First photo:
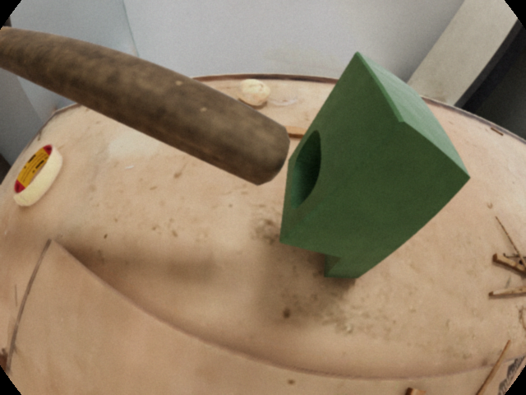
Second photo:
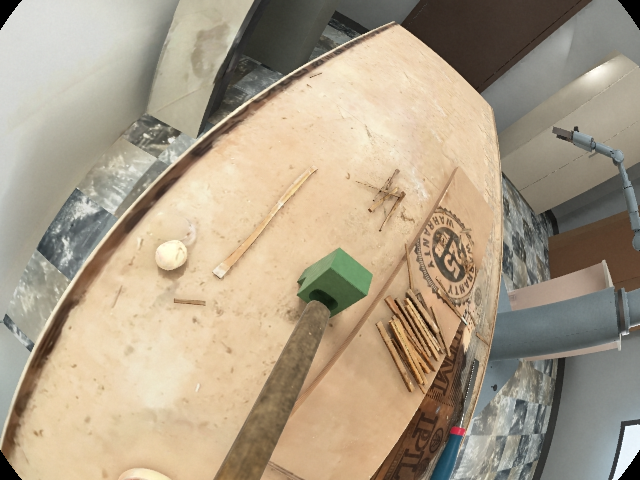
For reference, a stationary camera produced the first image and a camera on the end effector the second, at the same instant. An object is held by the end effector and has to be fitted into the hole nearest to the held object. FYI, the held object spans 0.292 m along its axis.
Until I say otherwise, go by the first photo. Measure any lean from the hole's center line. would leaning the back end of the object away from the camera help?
yes
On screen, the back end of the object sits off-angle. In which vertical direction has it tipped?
Up
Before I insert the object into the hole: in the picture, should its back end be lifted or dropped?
Dropped
